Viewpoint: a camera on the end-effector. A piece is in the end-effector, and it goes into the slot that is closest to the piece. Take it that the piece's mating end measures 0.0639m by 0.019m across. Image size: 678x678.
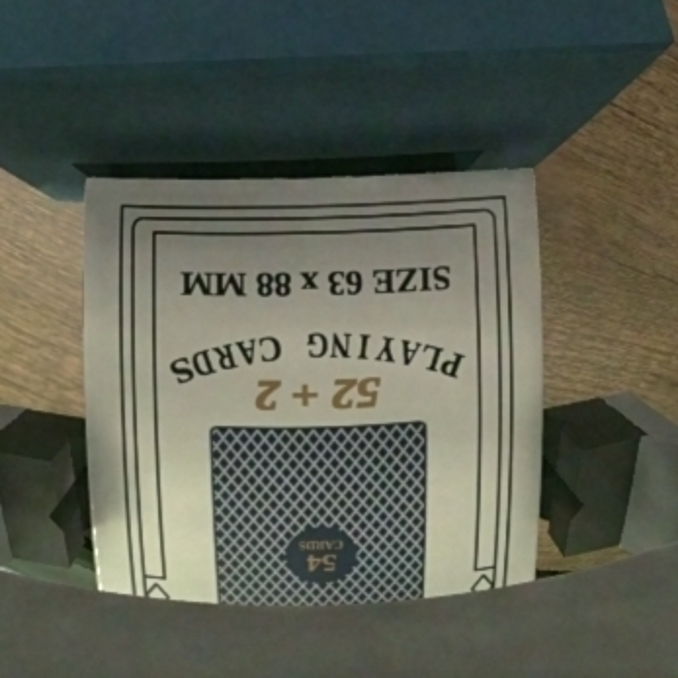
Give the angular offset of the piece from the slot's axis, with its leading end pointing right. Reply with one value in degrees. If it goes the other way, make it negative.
1

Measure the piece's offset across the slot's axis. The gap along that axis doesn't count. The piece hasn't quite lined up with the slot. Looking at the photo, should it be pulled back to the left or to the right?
It should be pulled back to the left.

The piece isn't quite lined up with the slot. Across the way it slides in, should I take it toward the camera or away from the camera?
away

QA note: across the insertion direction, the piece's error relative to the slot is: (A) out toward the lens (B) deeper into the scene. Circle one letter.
A

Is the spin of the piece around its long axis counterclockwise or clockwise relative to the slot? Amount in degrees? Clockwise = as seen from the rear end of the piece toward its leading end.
1° clockwise

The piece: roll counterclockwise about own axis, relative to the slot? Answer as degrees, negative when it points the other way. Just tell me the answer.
-1

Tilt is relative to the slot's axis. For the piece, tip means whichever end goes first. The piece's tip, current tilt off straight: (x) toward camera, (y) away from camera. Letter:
x

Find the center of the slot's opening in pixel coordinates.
(278, 177)

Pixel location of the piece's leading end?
(310, 184)

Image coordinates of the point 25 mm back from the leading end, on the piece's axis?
(313, 349)

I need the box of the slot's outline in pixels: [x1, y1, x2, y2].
[69, 149, 486, 193]

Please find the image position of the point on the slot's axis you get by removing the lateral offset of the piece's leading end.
(278, 201)

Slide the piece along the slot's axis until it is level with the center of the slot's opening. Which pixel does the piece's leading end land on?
(309, 157)

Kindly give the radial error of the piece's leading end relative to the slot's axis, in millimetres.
13

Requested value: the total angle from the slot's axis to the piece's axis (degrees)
7
